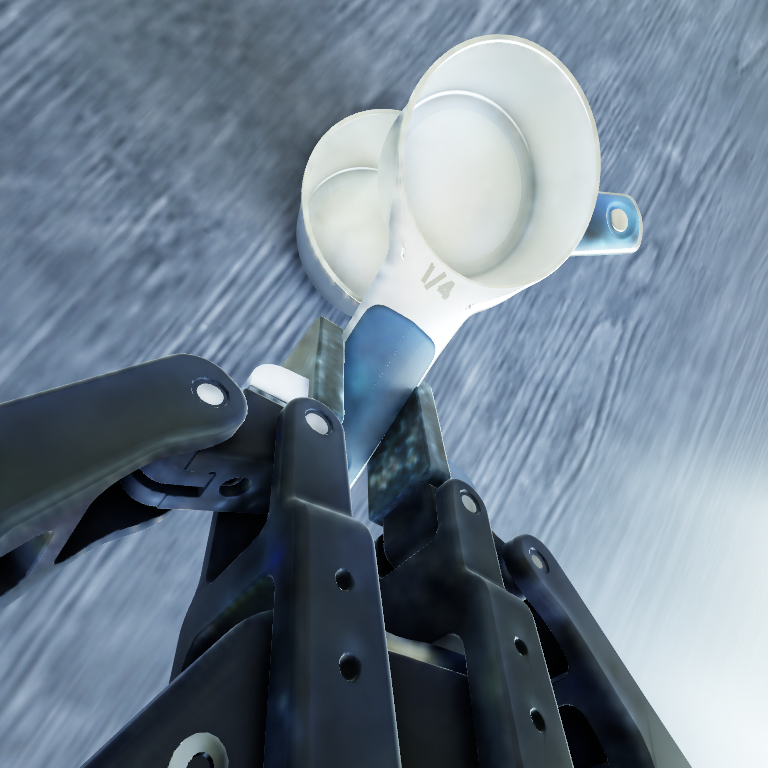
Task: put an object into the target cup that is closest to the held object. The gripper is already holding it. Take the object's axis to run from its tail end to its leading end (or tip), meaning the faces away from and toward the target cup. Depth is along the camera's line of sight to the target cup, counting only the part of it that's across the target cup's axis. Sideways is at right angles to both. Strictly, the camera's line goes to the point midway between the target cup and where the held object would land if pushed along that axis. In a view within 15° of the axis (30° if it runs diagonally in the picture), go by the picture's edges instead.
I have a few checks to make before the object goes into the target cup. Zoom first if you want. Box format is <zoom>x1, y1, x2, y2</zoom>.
<zoom>300, 20, 760, 480</zoom>
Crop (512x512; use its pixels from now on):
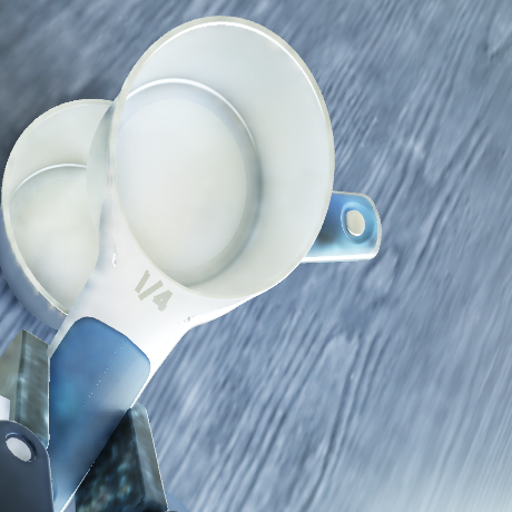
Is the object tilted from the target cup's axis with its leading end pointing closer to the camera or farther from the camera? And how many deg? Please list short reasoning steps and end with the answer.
Leading end at [178, 188]
20 mm back along its center line: [219, 172]
If it were straight, that would be at [222, 151]
The difference has a component of 13.0 px closer to the camera
At about 3.32 px/mm, that's 13.0 / 3.32 = 3.9 mm
Its tail end leans asin(3.9 / 20) = 11° that way, so its leading end points farther from the camera
Answer: 11° farther
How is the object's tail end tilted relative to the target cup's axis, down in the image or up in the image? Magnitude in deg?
9° down
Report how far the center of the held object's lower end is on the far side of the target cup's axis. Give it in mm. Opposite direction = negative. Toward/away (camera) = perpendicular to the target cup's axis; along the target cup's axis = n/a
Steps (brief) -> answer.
Leading end at [178, 188], target cup at [119, 216]
Gap along the axis ≈ 8.2 mm
Pushed straight in, it lands at [162, 200]
Its miss has a component of 44.5 px farther from the camera
Scale that way ≈ 2.98 px/mm
Offset = 44.5 / 2.98 = 14.9 mm
Answer: 14.9
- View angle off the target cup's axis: 34°
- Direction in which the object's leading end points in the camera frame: [-0.34, -0.21, 0.92]
